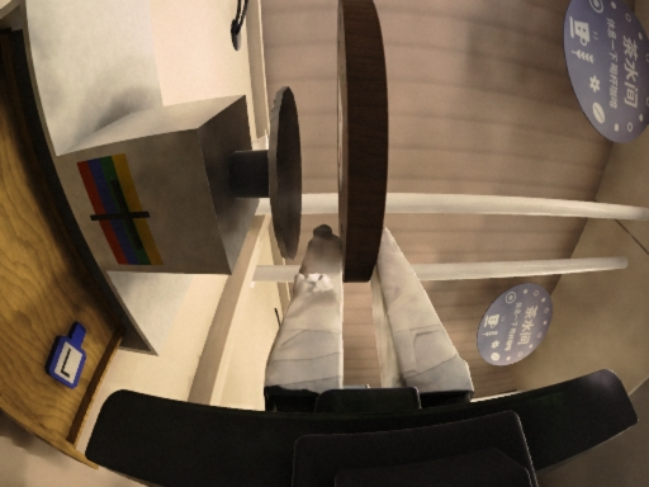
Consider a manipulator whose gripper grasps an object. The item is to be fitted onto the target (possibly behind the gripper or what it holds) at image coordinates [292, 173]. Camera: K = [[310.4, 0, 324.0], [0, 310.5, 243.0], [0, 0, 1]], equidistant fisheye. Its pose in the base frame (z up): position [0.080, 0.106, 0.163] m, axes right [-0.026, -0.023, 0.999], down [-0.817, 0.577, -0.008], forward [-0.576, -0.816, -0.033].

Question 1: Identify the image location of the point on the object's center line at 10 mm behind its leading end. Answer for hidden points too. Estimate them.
(361, 137)
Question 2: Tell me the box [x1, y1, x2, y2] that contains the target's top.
[277, 85, 301, 260]
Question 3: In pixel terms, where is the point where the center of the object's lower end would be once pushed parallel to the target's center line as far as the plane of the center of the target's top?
(295, 138)
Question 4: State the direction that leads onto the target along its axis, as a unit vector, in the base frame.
[0.00, 0.00, -1.00]
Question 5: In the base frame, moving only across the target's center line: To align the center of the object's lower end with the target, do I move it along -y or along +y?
+y
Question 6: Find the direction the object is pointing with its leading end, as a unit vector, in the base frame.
[0.01, 0.01, -1.00]
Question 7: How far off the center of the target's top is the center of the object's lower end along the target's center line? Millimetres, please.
21.4 mm
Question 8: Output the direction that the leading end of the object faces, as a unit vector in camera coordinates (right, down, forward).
[-1.00, 0.01, 0.02]
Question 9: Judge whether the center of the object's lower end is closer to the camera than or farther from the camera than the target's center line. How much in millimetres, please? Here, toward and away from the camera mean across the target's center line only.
Hard to tell from this view: probably between 4.0 mm farther and 21.0 mm farther. A closer look or another angle would help.
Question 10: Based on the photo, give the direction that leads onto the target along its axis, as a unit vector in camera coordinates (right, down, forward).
[-1.00, 0.01, 0.03]
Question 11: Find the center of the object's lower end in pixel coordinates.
(340, 137)
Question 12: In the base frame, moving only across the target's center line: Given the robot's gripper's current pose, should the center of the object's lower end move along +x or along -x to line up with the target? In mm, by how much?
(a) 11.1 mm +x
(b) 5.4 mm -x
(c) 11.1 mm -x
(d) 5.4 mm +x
c
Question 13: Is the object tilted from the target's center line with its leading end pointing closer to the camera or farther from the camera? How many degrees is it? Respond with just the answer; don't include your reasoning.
closer, 1°
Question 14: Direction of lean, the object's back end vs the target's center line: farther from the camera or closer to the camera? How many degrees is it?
farther, 1°
